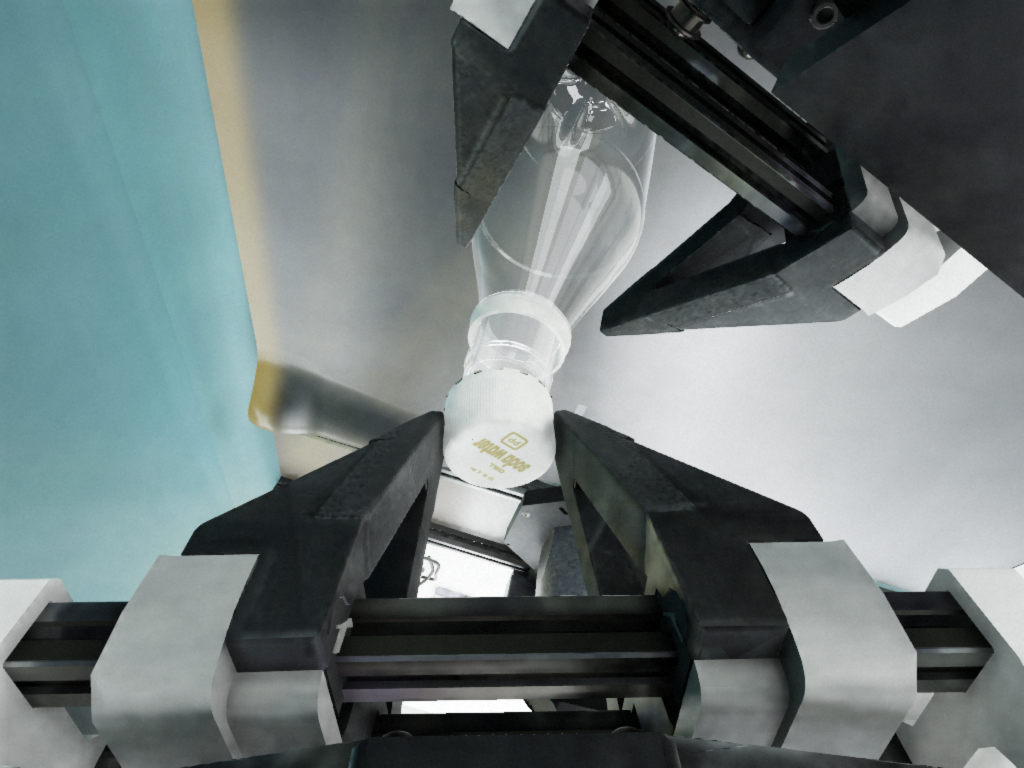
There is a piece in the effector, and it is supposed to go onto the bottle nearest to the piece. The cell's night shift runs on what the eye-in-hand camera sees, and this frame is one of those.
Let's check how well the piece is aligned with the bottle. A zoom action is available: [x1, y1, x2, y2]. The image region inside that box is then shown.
[420, 350, 580, 510]
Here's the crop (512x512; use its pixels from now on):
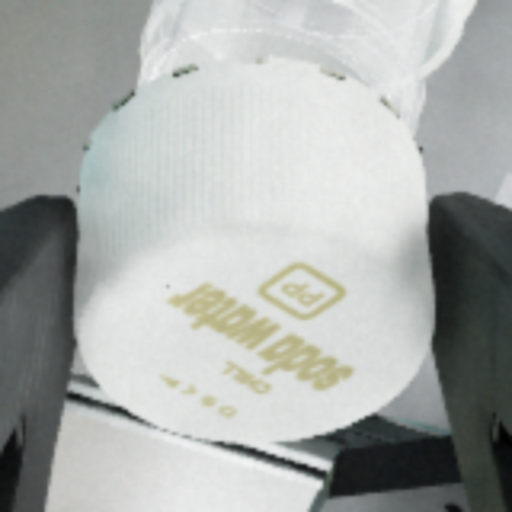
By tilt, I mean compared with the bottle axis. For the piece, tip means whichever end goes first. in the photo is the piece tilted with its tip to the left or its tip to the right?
left
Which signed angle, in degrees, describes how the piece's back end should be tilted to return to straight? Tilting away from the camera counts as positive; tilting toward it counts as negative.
+8°
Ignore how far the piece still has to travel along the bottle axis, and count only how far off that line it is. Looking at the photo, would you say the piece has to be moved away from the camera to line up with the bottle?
No
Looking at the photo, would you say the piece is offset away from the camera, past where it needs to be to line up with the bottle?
Yes
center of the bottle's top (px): (269, 114)
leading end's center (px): (252, 180)
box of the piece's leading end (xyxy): [79, 53, 425, 291]
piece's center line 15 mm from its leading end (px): (254, 311)
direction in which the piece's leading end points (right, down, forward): [-0.03, -0.70, 0.71]
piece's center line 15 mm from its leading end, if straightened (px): (210, 318)
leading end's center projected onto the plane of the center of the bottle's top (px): (268, 126)
